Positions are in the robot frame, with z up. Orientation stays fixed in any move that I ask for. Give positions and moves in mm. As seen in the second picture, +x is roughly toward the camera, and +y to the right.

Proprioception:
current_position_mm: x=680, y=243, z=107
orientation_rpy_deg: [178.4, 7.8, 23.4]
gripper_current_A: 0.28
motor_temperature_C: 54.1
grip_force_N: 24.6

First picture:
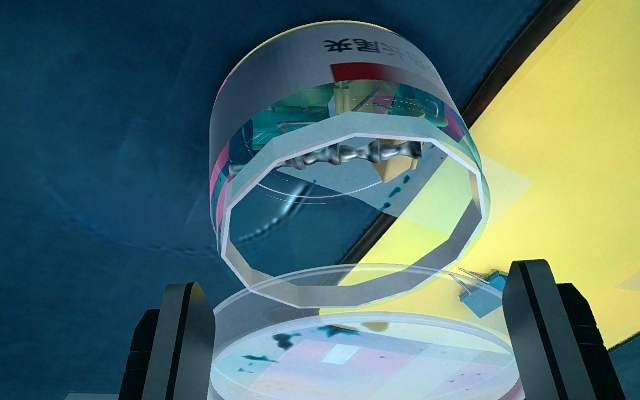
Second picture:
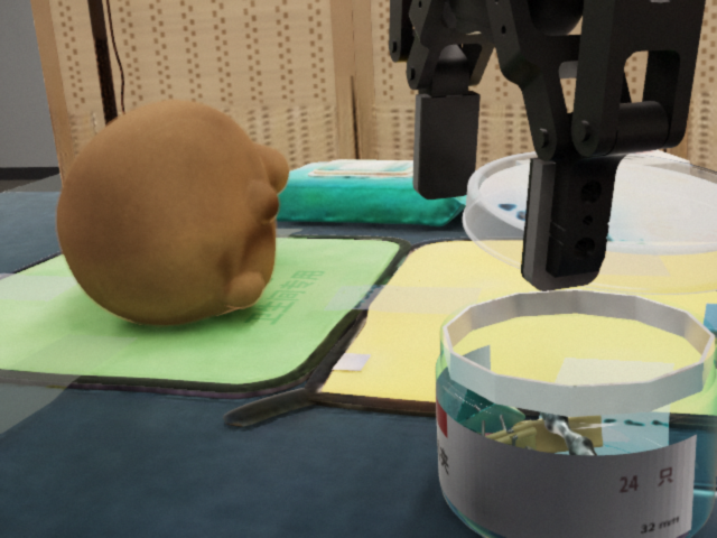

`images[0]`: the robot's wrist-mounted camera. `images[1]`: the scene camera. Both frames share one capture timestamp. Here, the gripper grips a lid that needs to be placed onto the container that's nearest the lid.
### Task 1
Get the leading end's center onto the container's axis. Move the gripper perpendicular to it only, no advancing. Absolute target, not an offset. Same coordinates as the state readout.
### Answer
x=679, y=230, z=107
